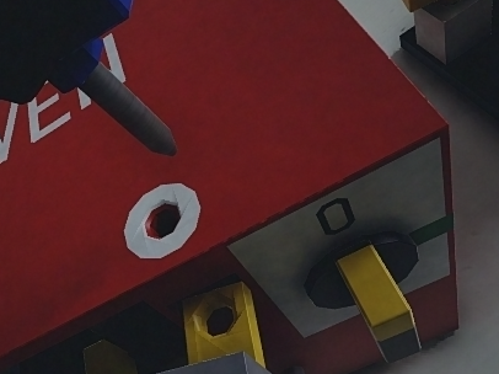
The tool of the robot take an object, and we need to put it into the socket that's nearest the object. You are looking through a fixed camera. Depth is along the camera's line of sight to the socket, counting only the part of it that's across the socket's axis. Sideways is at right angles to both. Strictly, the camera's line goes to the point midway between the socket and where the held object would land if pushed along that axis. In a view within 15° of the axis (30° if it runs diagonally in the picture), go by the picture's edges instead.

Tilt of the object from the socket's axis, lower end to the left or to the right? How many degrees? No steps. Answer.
Right, 7 degrees

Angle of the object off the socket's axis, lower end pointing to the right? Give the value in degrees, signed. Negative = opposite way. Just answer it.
7

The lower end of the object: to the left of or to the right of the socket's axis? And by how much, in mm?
Right, 12 mm

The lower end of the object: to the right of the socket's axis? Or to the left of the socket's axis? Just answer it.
Right

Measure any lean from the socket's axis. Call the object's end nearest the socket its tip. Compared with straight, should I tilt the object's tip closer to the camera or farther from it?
Farther from the camera.
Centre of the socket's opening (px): (160, 219)
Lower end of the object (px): (174, 153)
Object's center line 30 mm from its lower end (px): (67, 54)
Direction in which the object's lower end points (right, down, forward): [0.60, 0.41, 0.68]
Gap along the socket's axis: 13 mm
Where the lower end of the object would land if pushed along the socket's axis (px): (200, 186)
